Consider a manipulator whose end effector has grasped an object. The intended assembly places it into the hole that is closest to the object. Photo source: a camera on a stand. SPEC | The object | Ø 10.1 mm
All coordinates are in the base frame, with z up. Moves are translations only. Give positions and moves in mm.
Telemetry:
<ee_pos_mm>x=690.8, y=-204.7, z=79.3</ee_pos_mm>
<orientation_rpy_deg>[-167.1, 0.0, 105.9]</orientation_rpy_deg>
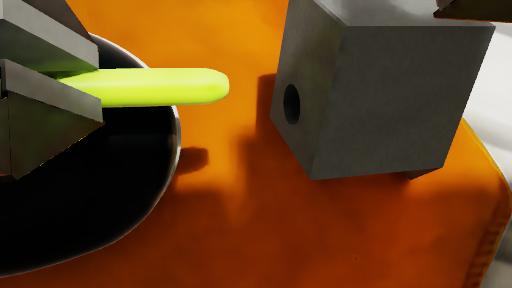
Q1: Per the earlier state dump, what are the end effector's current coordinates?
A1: x=690.8, y=-204.7, z=79.3
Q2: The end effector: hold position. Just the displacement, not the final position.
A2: x=0.0, y=0.0, z=0.0
